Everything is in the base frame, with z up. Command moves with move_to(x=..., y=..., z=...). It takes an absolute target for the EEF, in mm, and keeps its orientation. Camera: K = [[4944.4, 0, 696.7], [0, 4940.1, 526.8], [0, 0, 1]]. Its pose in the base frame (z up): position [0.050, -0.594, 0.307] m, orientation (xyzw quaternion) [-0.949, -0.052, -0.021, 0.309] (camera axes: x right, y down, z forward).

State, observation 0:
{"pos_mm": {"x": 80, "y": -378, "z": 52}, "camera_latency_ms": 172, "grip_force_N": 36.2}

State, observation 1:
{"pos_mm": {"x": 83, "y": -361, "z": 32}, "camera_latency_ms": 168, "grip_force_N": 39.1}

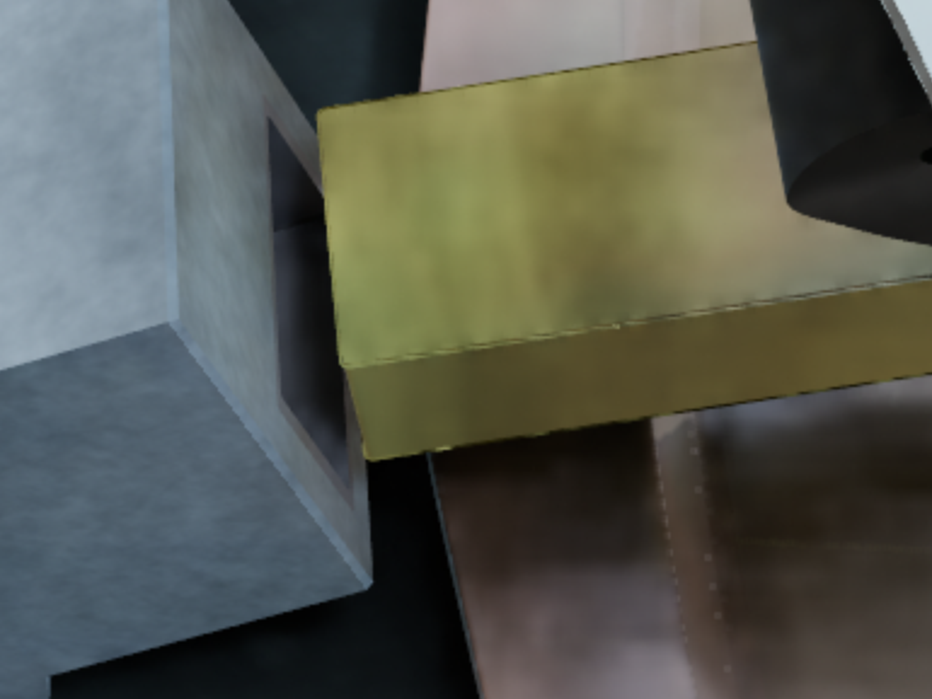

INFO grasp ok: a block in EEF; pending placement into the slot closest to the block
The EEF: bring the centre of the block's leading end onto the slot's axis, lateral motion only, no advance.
move_to(x=84, y=-360, z=30)
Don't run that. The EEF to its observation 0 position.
move_to(x=80, y=-378, z=52)
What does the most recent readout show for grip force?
39.1 N
